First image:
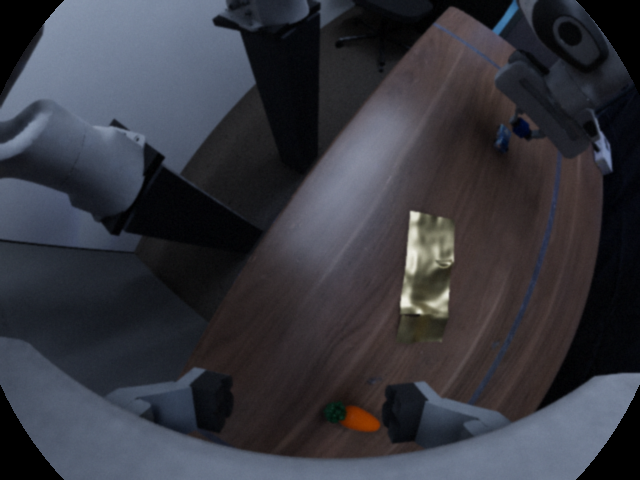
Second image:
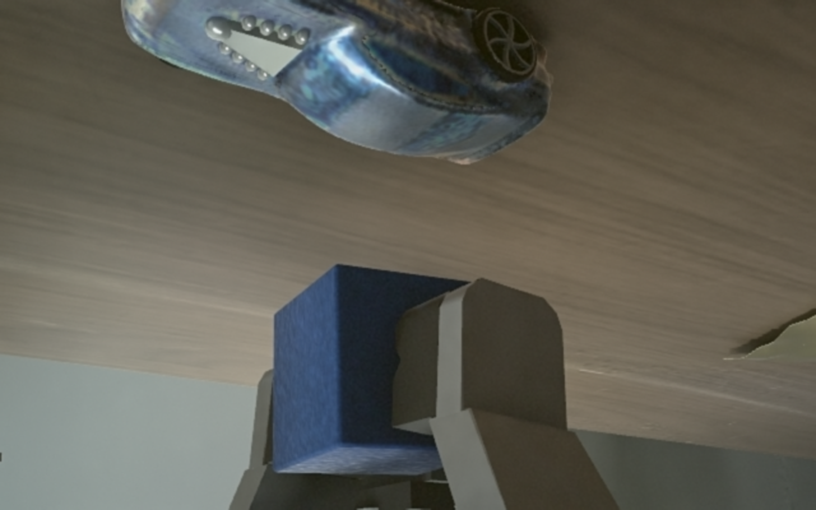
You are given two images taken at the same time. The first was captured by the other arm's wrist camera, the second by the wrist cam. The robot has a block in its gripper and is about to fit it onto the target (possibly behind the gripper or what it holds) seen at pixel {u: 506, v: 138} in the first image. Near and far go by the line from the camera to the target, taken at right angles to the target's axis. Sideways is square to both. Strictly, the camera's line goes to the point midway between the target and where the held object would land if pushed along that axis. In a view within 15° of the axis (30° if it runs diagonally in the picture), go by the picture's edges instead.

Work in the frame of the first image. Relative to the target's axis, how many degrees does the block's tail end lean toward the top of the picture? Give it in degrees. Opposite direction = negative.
-0.4
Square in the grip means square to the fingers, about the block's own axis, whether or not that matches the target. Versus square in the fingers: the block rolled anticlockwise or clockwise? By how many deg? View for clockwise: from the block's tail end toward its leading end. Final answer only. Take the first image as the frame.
anticlockwise, 9.6°
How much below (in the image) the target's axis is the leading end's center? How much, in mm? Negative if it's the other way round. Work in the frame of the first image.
-1
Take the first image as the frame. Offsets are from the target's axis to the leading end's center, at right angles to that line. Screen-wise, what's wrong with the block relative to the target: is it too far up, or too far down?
It's too far up on the screen.
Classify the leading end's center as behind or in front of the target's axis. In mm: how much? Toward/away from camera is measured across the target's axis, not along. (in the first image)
behind, 6 mm
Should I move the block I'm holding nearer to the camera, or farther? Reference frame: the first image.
I should move it nearer.
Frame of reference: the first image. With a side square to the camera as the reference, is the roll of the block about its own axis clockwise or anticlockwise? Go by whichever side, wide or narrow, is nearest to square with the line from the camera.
anticlockwise
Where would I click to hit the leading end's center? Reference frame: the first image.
[516, 130]
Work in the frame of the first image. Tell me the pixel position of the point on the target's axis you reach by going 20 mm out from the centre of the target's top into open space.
[512, 134]
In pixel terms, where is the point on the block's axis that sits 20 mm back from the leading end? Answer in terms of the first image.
[523, 126]
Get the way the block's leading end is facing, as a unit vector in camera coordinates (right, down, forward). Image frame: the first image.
[0.00, 0.08, 1.00]
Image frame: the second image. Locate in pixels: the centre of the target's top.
[393, 129]
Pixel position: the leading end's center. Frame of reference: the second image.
[377, 298]
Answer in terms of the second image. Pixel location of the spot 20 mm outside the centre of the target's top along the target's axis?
[396, 237]
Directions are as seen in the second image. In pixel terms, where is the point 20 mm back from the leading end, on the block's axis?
[382, 428]
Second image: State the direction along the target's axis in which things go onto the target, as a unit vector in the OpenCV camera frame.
[-0.03, -0.93, 0.37]
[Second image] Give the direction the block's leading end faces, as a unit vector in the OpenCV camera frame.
[-0.05, -0.93, 0.35]
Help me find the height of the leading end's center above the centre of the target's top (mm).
32 mm
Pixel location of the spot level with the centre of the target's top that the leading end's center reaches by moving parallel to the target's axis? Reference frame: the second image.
[374, 116]
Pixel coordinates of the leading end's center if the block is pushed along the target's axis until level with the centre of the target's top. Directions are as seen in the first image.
[507, 137]
